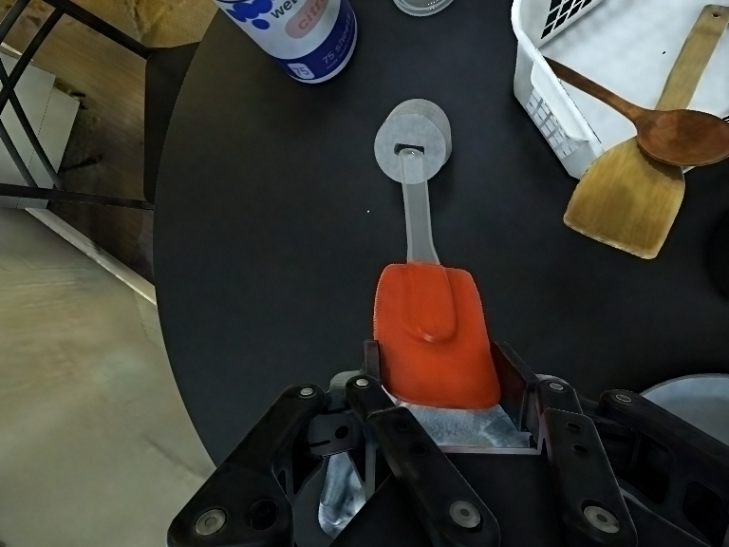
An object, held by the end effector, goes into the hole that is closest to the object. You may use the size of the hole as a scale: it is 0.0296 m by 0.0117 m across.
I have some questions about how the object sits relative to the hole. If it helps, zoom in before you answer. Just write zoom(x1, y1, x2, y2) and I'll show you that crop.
zoom(360, 120, 460, 220)
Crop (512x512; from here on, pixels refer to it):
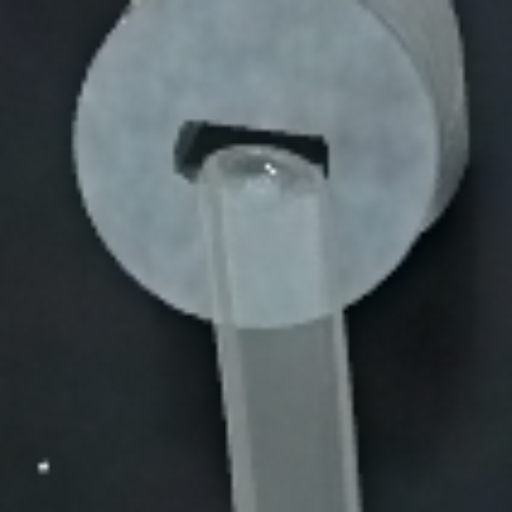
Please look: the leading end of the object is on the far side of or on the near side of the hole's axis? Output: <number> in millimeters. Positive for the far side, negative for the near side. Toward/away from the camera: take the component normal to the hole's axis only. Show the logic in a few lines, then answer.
Leading end at [257, 155], hole at [251, 159]
Gap along the axis ≈ 3.1 mm
Pushed straight in, it lands at [260, 149]
Its miss has a component of 13.2 px to the near side
Scale that way ≈ 5.21 px/mm
Offset = 13.2 / 5.21 = 2.5 mm
Final answer: -2.5
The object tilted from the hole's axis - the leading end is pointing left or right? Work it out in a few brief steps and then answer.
Leading end at [257, 155]
50 mm back along its center line: [274, 283]
If it were straight, that would be at [202, 274]
The difference has a component of 68.6 px right
At about 6.04 px/mm, that's 68.6 / 6.04 = 11.4 mm
Its tail end leans asin(11.4 / 50) = 13° that way, so its leading end points left
Final answer: Left
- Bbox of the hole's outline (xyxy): [174, 120, 329, 196]
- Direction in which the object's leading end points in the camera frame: [0.04, -0.69, 0.73]
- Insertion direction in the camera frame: [0.28, -0.65, 0.71]
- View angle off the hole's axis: 24 degrees
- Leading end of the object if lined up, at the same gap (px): [248, 166]
